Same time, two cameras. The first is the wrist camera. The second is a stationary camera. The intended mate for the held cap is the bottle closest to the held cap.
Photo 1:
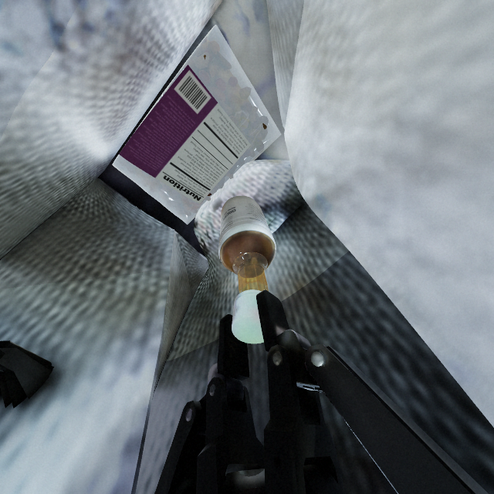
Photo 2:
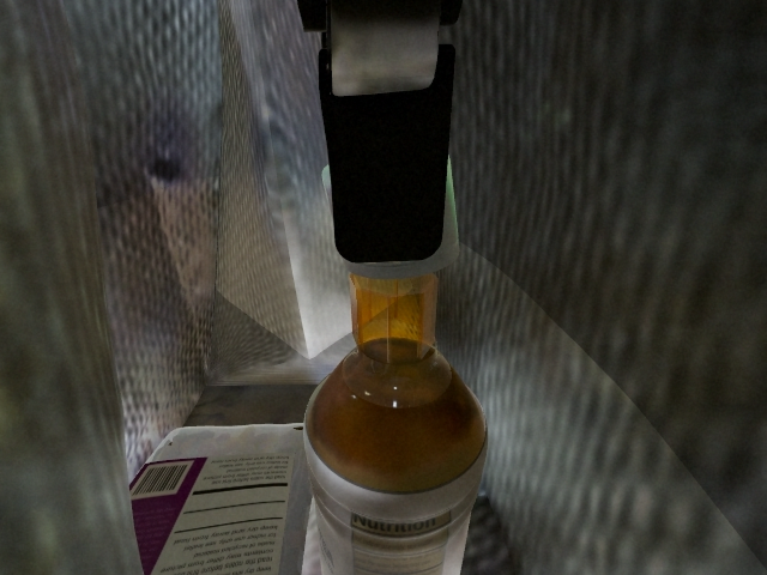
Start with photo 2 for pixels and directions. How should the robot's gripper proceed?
Tilt the held cap's tail end 7° to the right, pivoting on its leading end. Shift the held cap 2.0 mm to the left and 4.1 mm away from the viewer. Then guide it straight on.
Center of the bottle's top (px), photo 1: (254, 291)
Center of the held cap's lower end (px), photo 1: (252, 303)
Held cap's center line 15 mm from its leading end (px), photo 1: (253, 320)
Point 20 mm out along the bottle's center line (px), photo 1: (257, 313)
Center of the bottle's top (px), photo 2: (392, 276)
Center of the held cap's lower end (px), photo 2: (400, 254)
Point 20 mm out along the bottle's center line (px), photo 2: (392, 207)
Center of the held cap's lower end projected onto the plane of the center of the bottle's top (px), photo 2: (400, 282)
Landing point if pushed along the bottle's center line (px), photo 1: (251, 295)
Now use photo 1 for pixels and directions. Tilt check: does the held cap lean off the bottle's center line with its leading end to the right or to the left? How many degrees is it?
4° right
